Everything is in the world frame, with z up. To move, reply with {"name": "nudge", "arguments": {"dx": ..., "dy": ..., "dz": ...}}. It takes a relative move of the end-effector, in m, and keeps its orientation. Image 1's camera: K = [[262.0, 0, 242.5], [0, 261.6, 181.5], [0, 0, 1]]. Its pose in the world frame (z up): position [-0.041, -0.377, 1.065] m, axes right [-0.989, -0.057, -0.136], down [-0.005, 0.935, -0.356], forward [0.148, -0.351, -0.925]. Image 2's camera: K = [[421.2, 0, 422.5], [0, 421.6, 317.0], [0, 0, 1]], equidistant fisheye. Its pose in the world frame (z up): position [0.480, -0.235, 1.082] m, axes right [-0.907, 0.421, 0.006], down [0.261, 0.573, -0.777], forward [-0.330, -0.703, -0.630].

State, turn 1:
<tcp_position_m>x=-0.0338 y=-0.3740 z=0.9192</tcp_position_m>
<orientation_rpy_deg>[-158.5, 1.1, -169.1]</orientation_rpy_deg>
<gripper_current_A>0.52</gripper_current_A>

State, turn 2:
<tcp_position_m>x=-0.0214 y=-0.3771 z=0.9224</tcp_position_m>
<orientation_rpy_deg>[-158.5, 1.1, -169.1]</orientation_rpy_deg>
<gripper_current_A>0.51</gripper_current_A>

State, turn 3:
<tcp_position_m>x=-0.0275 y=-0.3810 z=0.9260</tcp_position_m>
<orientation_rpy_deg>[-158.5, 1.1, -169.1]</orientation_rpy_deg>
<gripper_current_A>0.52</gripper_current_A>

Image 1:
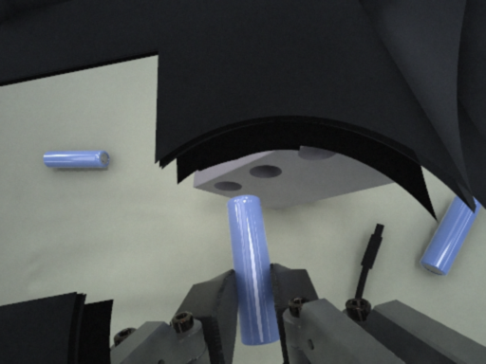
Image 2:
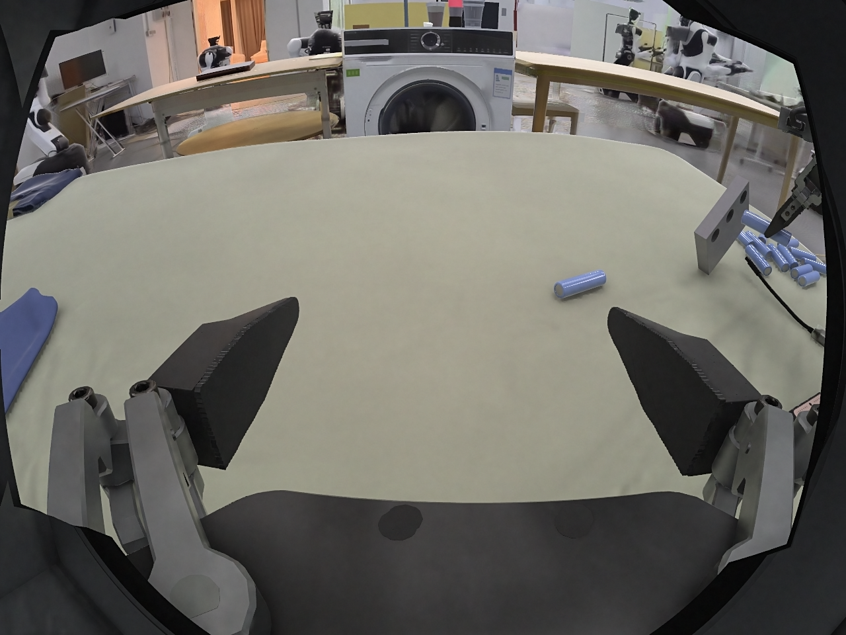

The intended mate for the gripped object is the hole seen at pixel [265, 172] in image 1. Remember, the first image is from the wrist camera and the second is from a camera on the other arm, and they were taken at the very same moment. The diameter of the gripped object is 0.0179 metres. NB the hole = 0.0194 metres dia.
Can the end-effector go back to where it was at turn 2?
{"name": "nudge", "arguments": {"dx": 0.0061, "dy": 0.0039, "dz": -0.0036}}
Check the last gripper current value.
0.52 A
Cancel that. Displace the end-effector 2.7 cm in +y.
{"name": "nudge", "arguments": {"dx": 0.0000, "dy": 0.0270, "dz": 0.0000}}
